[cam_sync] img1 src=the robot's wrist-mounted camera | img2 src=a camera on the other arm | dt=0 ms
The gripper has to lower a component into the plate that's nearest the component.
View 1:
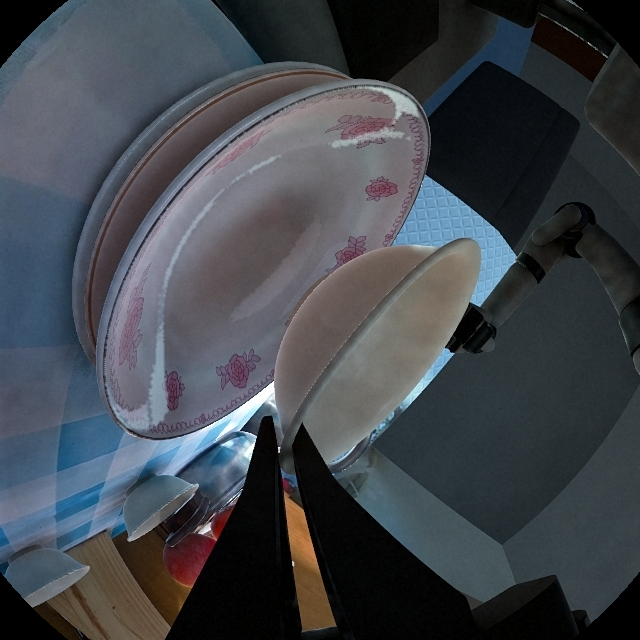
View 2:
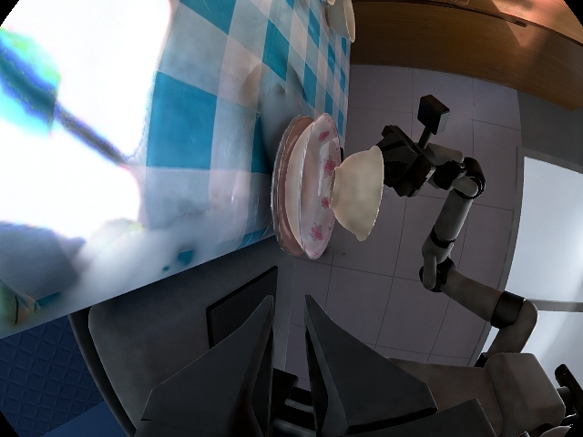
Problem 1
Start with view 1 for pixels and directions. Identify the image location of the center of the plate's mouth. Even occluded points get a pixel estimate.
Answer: [304, 298]
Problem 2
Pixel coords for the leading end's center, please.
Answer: [328, 314]
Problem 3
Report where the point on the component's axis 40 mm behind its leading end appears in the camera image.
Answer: [394, 369]
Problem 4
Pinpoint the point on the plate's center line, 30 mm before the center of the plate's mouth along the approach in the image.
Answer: [357, 344]
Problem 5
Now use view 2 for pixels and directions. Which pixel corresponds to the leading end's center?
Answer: [332, 187]
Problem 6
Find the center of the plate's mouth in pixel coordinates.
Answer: [325, 186]
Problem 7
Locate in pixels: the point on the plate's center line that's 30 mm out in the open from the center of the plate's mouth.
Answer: [349, 188]
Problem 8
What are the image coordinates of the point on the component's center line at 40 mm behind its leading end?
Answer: [364, 192]
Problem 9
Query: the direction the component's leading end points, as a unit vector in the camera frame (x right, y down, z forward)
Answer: [-0.99, -0.15, 0.05]
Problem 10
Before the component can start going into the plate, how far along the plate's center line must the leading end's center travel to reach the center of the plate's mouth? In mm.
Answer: 10.5 mm
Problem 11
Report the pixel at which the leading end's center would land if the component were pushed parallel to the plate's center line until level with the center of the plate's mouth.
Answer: [323, 186]
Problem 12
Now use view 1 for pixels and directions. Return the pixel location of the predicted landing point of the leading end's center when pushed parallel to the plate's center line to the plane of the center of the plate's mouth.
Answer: [311, 299]
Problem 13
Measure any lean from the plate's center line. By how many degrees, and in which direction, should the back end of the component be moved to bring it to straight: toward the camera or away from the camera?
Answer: 19°, away from the camera
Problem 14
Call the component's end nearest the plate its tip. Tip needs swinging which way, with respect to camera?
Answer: Toward the camera.
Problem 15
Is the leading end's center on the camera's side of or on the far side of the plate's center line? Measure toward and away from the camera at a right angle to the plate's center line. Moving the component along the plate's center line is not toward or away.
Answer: far side
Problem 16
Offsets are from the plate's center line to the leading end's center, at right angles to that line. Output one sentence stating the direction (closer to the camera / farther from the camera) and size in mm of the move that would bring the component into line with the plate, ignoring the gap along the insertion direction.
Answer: Move it 9.6 mm closer to the camera.
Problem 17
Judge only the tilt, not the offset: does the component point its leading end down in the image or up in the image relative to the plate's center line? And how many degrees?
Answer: down, 1°
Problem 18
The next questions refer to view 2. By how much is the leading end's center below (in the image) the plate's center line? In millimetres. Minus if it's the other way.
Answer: +0.6
